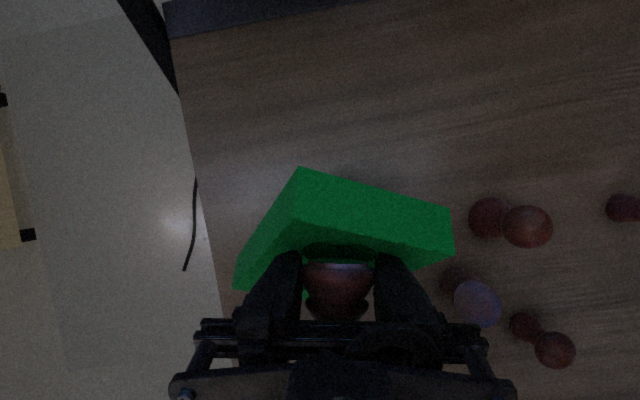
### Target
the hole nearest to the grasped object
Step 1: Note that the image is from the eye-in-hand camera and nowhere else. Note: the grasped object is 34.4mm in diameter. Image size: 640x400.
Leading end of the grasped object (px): (338, 260)
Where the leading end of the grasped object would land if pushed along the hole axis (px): (338, 248)
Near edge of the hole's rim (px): (339, 240)
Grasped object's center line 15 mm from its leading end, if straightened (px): (336, 294)
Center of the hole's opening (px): (338, 254)
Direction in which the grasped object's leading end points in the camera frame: [0.03, -0.99, 0.10]
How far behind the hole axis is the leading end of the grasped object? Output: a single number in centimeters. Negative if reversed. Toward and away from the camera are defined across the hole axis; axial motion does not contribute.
-0.83
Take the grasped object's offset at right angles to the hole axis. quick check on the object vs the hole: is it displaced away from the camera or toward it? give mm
toward the camera, 8.3 mm
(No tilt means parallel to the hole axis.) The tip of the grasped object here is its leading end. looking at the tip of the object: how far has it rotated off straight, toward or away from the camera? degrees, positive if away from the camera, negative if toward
-22.5°
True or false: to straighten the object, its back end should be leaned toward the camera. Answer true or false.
true
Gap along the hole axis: 0.59 cm
